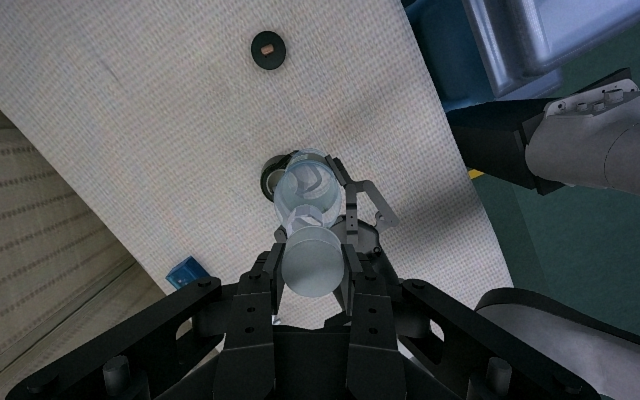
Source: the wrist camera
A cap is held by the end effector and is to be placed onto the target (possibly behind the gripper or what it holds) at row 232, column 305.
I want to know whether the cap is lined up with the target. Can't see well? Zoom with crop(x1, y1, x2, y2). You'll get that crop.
crop(250, 170, 360, 280)
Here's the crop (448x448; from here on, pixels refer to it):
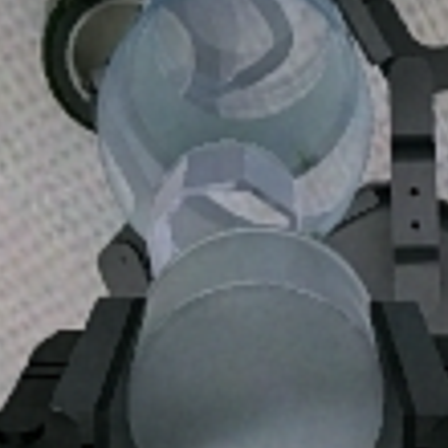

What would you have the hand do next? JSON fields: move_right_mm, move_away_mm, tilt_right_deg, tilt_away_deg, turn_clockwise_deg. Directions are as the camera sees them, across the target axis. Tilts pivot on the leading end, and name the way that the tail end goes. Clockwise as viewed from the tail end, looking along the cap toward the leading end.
{"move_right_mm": -5.4, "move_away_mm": 0.3, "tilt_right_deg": 0, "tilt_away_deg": 7, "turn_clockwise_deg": 0}
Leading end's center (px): (257, 338)
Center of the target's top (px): (225, 254)
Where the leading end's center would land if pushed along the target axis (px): (258, 253)
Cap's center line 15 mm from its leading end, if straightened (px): (256, 397)
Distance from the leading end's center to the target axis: 5 mm
